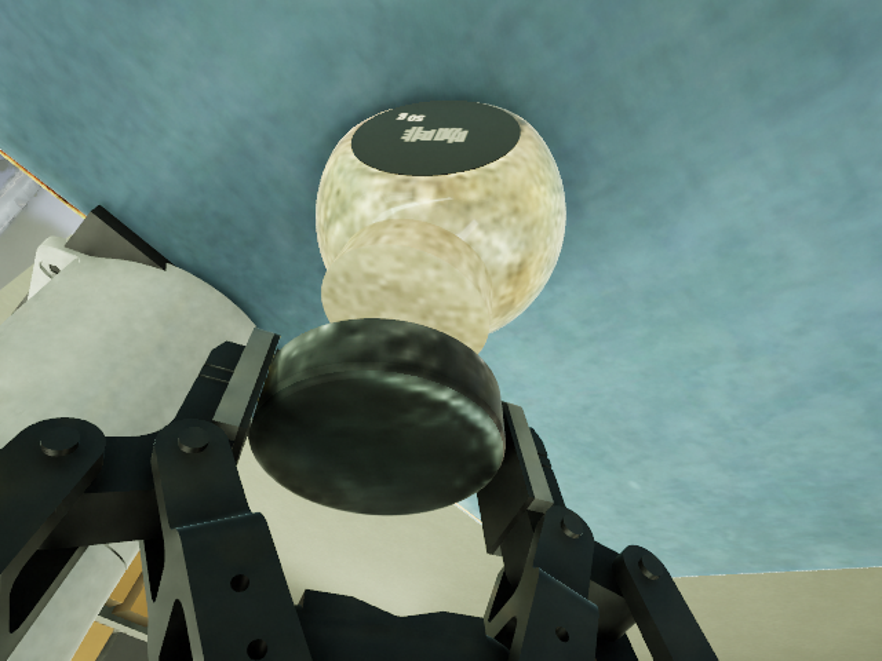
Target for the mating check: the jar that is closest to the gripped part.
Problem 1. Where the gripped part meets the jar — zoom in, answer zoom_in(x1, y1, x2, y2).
zoom_in(220, 170, 610, 560)
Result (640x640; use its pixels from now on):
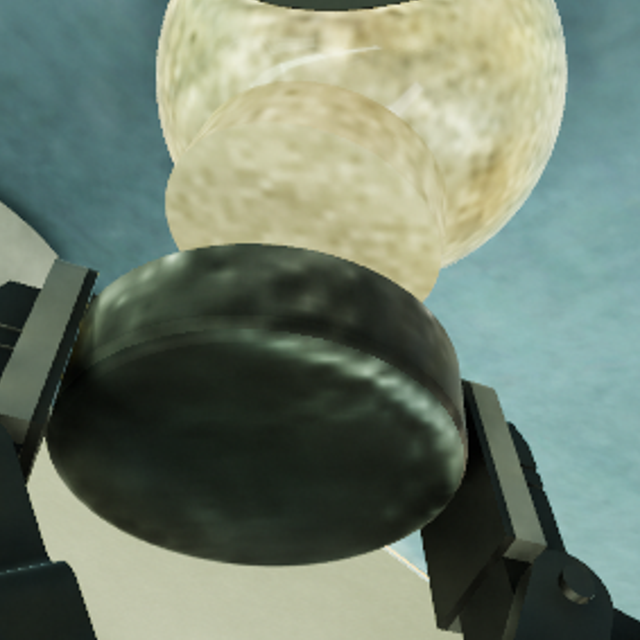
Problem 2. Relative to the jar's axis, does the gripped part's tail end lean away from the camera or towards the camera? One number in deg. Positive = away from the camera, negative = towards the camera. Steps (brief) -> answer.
Leading end at (267, 385)
10 mm back along its center line: (261, 434)
If it were straight, that would be at (249, 435)
The difference has a component of 3.3 px towards the camera
At about 3.24 px/mm, that's 3.3 / 3.24 = 1.0 mm
Its tail end leans asin(1.0 / 10) = 6° that way, so its leading end points away from the camera
Answer: -6
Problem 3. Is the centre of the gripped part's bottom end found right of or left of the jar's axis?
Right
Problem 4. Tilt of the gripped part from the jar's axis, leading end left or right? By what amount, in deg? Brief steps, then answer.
Leading end at (267, 385)
10 mm back along its center line: (261, 434)
If it were straight, that would be at (249, 435)
The difference has a component of 11.7 px right
At about 6.27 px/mm, that's 11.7 / 6.27 = 1.9 mm
Its tail end leans asin(1.9 / 10) = 11° that way, so its leading end points left
Answer: Left, 11°
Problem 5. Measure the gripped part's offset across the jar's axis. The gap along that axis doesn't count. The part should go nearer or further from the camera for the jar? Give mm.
Nearer, 3.4 mm.
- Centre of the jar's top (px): (300, 240)
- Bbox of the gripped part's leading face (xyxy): [71, 243, 459, 489]
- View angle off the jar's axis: 46°
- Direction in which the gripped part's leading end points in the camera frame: [0.00, -0.68, 0.73]
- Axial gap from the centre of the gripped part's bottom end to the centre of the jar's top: 31.2 mm
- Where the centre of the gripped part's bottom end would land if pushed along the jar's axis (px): (314, 258)
